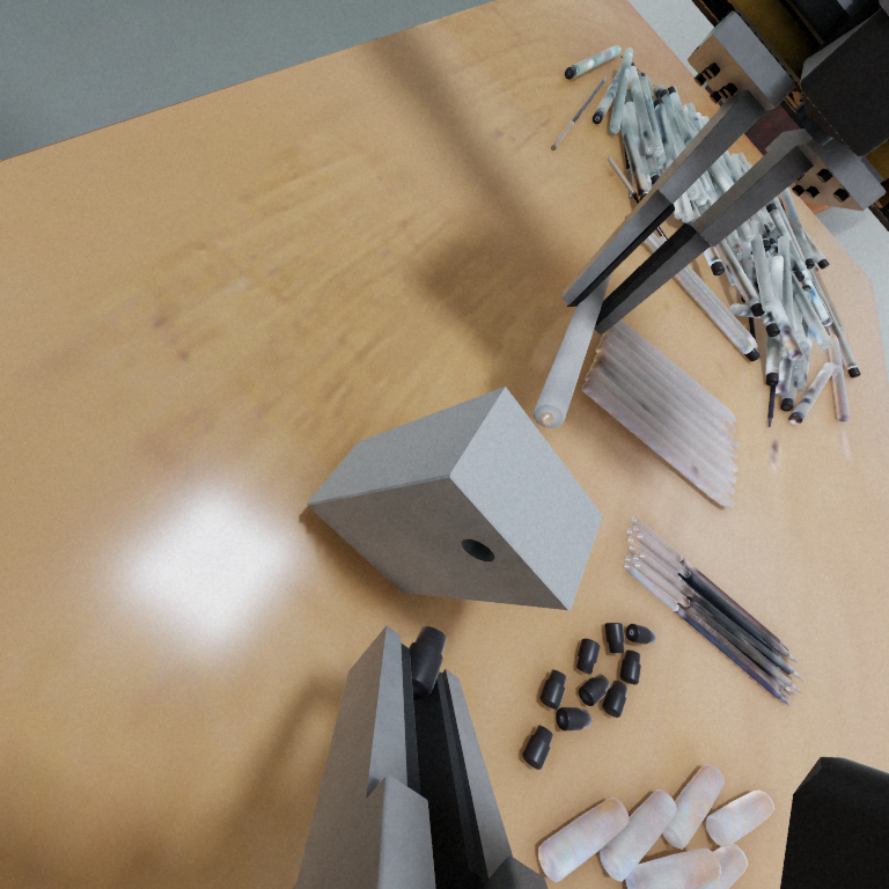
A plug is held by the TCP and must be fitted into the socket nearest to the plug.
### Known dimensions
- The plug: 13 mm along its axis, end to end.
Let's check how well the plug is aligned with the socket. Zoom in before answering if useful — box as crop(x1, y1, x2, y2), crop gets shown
crop(300, 510, 520, 730)
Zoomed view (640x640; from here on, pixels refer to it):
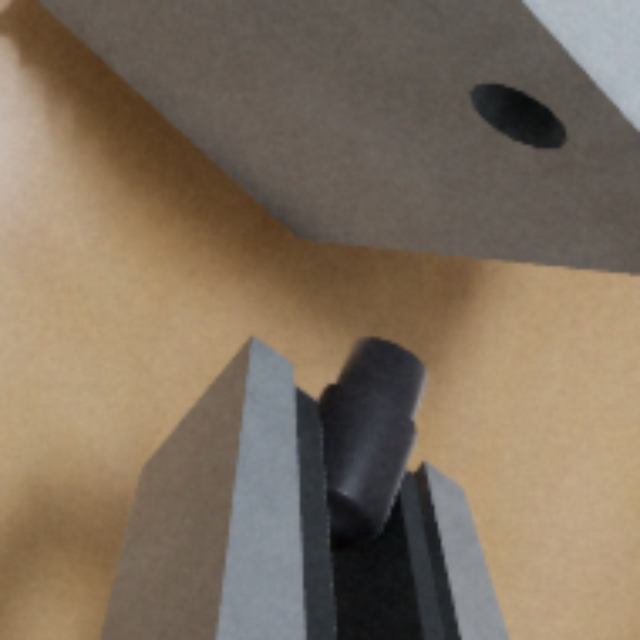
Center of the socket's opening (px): (518, 116)
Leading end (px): (390, 362)
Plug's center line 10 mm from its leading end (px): (340, 484)
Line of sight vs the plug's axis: 64°
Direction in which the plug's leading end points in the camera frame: [0.35, -0.59, 0.73]
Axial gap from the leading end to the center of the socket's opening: 23 mm
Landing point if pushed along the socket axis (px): (513, 124)

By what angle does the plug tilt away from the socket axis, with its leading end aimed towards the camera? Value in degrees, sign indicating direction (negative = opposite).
-12

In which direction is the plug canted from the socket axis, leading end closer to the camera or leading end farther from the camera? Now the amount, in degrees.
Farther, 12°

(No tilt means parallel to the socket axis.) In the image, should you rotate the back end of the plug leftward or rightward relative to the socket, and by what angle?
Leftward, 5°

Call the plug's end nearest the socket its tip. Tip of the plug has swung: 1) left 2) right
1
